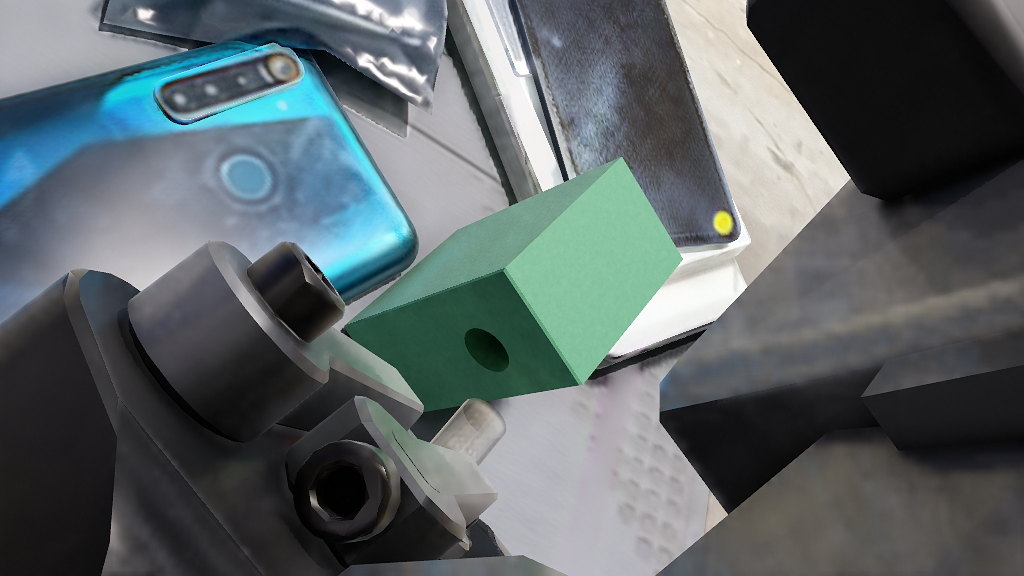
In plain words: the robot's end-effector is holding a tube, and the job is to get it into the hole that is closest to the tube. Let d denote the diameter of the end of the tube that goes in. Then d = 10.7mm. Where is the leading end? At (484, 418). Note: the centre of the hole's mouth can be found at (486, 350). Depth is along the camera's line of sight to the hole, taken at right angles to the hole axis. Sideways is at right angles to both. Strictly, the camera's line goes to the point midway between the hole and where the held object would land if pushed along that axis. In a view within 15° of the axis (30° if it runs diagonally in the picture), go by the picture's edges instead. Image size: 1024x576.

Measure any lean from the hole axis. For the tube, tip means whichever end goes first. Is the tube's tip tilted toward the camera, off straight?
No.
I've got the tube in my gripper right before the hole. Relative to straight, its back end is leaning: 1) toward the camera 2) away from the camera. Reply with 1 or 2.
1
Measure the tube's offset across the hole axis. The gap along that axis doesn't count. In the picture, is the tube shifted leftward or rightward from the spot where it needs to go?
It's shifted rightward.
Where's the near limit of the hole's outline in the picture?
(496, 338)
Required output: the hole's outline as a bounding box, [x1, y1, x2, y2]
[464, 328, 508, 371]
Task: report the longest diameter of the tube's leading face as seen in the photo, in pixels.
51 px
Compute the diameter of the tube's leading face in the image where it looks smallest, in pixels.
29 px
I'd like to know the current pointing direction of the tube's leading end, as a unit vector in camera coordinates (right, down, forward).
[0.51, -0.53, 0.67]
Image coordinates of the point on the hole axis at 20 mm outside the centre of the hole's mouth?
(430, 408)
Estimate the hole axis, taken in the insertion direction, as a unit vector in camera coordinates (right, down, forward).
[0.55, -0.55, 0.62]
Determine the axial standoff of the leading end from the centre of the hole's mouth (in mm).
13 mm
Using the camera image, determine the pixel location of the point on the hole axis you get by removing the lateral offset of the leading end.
(450, 388)
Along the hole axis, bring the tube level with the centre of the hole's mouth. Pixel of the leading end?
(519, 379)
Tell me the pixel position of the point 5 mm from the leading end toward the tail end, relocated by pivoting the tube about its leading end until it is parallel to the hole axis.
(470, 434)
